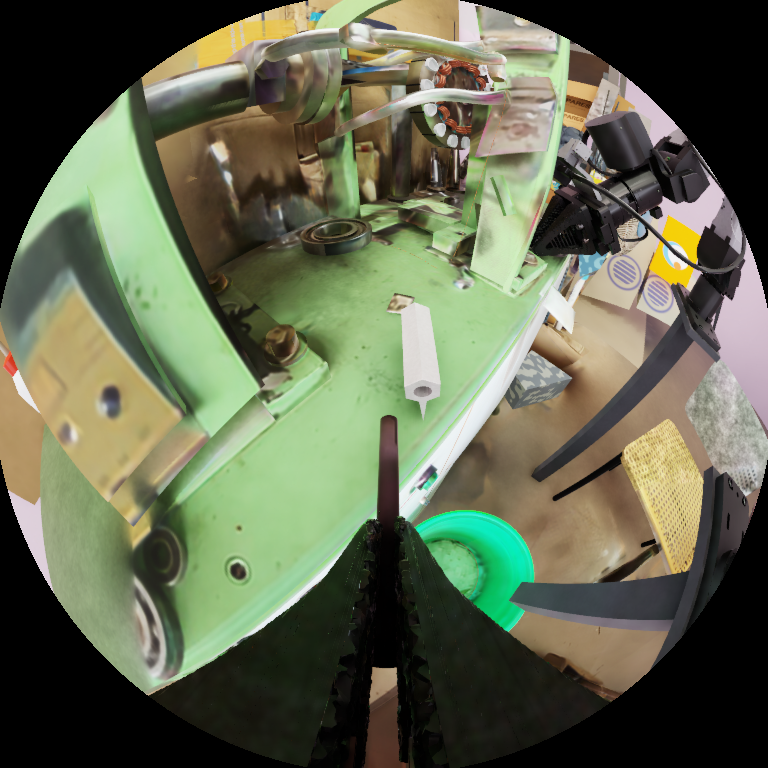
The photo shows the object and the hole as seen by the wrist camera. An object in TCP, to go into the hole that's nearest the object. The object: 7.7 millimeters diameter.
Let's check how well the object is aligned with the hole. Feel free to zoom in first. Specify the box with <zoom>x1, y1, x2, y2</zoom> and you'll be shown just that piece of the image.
<zoom>330, 360, 460, 490</zoom>
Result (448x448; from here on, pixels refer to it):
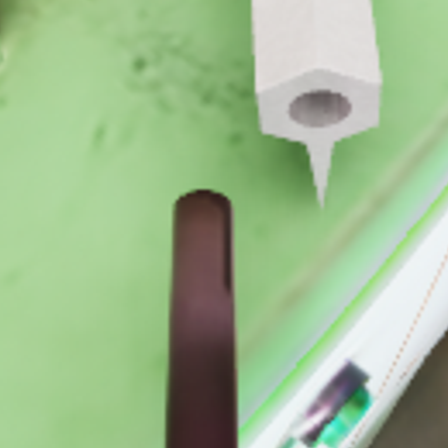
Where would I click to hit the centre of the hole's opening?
x=319, y=109
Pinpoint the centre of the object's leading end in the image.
x=203, y=210
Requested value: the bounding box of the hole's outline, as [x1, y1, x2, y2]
[286, 90, 351, 127]
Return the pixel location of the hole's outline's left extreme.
x=286, y=110
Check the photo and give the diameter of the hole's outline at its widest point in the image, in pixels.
65 px
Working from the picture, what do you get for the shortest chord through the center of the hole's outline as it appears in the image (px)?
36 px
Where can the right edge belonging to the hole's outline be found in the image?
x=351, y=108
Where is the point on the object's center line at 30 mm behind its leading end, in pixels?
x=201, y=419
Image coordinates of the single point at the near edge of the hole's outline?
x=320, y=90
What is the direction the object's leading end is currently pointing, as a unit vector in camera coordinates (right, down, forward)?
[0.02, -0.64, 0.77]
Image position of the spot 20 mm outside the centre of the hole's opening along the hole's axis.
x=329, y=244
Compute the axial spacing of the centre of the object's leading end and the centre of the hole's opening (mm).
14.2 mm
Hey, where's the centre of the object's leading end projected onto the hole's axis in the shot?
x=326, y=203
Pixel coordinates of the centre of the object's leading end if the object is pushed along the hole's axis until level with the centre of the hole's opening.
x=203, y=116
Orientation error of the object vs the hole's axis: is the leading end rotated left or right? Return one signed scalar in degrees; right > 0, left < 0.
-1.1
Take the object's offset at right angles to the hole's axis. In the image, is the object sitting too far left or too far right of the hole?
Left
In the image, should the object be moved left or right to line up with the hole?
Right
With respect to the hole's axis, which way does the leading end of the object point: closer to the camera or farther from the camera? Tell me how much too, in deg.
farther, 13.7 degrees
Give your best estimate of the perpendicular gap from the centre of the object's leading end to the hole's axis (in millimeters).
15.4 mm
